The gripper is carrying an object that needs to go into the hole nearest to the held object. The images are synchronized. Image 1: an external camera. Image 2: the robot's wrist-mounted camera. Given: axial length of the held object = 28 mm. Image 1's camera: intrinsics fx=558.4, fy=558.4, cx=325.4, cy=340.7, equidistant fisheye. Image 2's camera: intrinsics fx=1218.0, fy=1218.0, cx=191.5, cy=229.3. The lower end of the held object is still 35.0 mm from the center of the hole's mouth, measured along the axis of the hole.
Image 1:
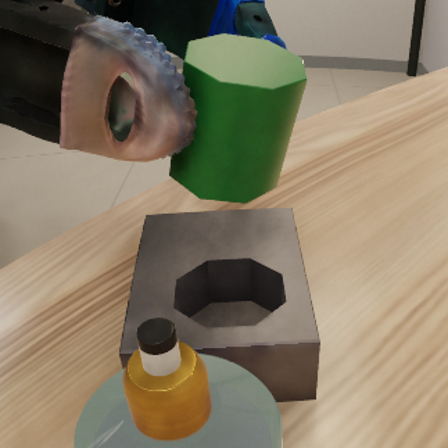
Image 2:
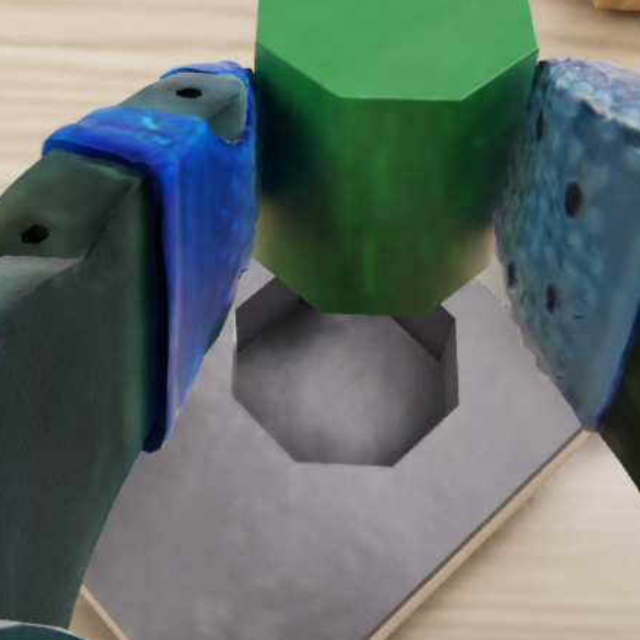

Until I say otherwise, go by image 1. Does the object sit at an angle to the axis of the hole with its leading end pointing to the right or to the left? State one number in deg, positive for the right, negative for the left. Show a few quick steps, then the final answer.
Leading end at (223, 169)
20 mm back along its center line: (238, 92)
If it were straight, that would be at (221, 85)
The difference has a component of 17.3 px to the right
At about 4.83 px/mm, that's 17.3 / 4.83 = 3.6 mm
Its tail end leans asin(3.6 / 20) = 10° that way, so its leading end points to the left
Answer: -10
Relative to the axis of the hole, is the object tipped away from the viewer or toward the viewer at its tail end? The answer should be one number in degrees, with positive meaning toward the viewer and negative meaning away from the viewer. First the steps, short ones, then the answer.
If it were straight, the object would be seen about 65° from end-on
It's seen about 55° from end-on
Its tail end leans 65 - 55 = 10° toward the viewer, so its leading end points away from the viewer
Answer: 10
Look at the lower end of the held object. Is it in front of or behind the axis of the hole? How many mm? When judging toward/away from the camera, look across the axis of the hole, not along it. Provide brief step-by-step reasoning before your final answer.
Image 1: leading end at (223, 169), hole at (229, 290)
Image 2: leading end at (368, 227), hole at (344, 356)
Let g be the gap along the axis, d the offset away from image 1's camera, and s the offset to the right in image 1
s ≈ -0.1 mm
In image 1 it looks 27.6 mm out along the axis: 0.79 g + 0.61 d = 27.6
In image 2 it looks 13.6 mm out along the axis: 0.39 g - 0.75 d + 0.53 s = 13.6
Solving: g = 35.0 mm, d = 0.0 mm
Answer: 0.0 mm
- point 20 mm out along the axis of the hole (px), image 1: (226, 224)
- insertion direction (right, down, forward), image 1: [-0.06, 0.73, 0.68]
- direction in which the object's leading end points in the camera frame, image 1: [-0.27, 0.59, 0.76]
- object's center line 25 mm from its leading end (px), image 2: (390, 36)
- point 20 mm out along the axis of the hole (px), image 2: (355, 289)
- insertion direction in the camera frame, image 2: [0.04, 0.47, 0.88]
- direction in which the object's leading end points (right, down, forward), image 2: [0.03, 0.68, 0.73]
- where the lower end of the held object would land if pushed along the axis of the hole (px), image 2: (346, 355)
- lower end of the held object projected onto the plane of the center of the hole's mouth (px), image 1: (229, 290)
